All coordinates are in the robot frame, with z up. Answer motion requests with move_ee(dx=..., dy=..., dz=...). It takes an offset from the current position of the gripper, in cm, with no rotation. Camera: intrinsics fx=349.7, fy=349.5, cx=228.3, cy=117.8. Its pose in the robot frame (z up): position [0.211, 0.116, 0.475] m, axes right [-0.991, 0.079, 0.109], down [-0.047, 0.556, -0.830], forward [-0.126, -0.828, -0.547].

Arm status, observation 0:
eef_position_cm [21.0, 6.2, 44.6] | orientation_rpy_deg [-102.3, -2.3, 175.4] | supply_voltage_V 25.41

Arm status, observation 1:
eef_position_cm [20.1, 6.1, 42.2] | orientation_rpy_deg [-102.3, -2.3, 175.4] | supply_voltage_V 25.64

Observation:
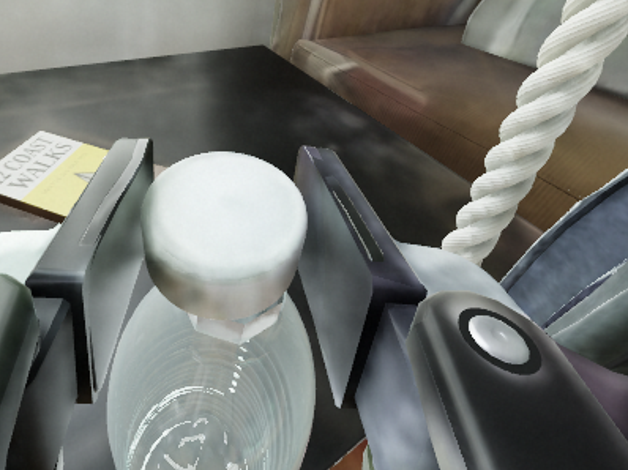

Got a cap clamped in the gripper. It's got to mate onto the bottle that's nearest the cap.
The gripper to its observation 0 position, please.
move_ee(dx=0.9, dy=0.1, dz=2.4)
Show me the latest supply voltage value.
25.64 V
